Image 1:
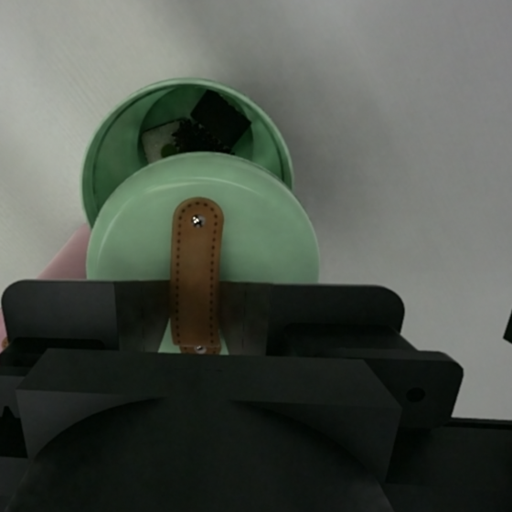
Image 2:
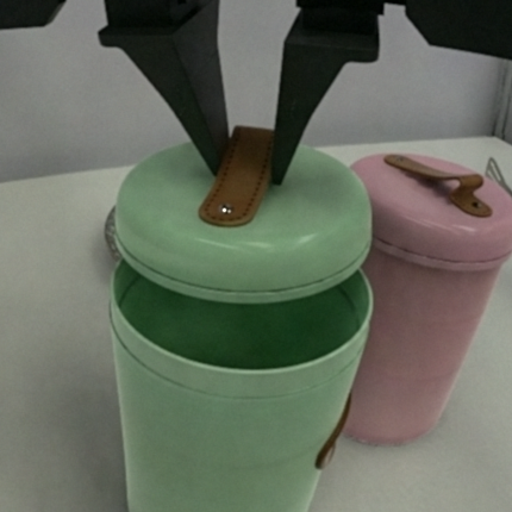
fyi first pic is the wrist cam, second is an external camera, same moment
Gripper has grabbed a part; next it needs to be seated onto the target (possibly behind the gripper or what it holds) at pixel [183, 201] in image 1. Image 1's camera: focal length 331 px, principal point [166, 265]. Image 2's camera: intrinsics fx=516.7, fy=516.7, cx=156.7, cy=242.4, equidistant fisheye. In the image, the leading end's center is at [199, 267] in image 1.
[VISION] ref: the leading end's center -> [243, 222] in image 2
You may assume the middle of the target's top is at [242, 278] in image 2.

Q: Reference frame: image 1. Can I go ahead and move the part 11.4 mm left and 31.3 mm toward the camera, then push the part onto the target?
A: Not yet. Swing the part's tail end 3 degrees away from the camera, pivoting on its leading end. Then make that move, and guide it straight on.
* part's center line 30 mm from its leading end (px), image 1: [199, 297]
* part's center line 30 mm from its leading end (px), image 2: [244, 159]
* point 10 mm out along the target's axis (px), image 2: [244, 257]
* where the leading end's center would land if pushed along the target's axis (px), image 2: [242, 236]
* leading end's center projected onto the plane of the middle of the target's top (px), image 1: [199, 260]
